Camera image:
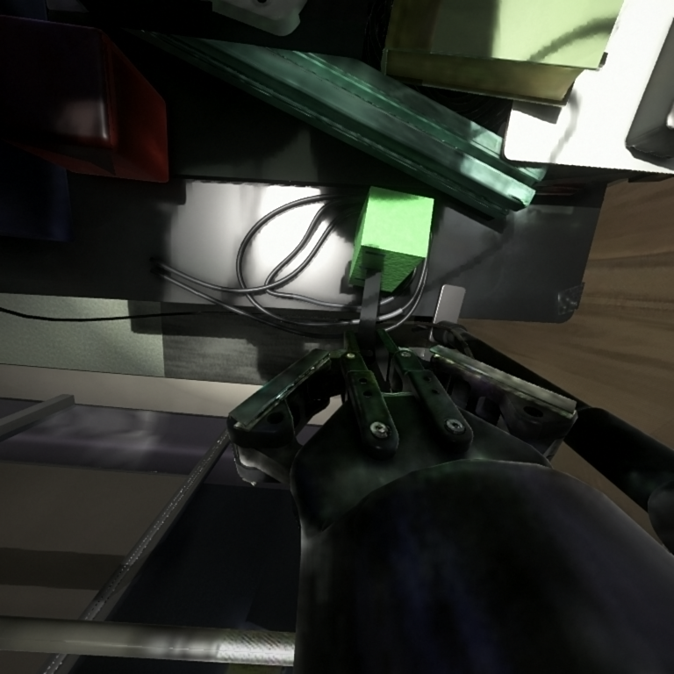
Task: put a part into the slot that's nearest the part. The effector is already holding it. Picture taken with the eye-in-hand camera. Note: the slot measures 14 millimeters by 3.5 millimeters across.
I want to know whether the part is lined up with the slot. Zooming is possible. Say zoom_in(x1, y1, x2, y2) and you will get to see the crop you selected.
zoom_in(340, 210, 440, 310)
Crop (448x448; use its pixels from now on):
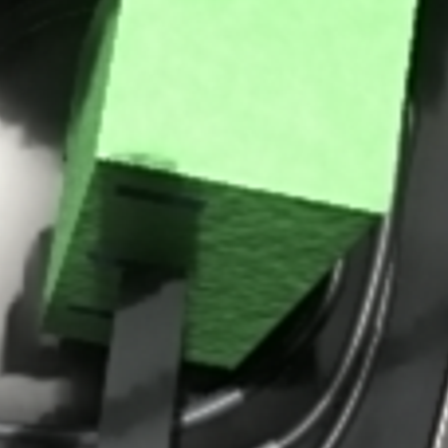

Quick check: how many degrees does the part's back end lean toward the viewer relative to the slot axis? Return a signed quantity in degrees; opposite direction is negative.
8

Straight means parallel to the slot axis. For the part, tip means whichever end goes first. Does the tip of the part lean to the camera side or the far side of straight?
It leans to the far side, by 8°.

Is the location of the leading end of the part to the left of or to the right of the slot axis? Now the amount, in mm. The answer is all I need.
right, 5 mm

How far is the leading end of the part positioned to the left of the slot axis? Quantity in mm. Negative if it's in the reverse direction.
-5

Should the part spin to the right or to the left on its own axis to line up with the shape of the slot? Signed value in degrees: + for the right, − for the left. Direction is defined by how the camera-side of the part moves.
9

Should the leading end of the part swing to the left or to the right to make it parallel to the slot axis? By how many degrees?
right, 1 degree
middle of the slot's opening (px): (127, 263)
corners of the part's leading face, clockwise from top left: (126, 259), (187, 266), (186, 269), (126, 263)
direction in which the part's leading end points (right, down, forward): [0.16, -0.95, 0.26]

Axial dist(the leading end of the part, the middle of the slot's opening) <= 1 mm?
yes
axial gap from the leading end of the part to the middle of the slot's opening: 0 mm
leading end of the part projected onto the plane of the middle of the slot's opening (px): (156, 262)
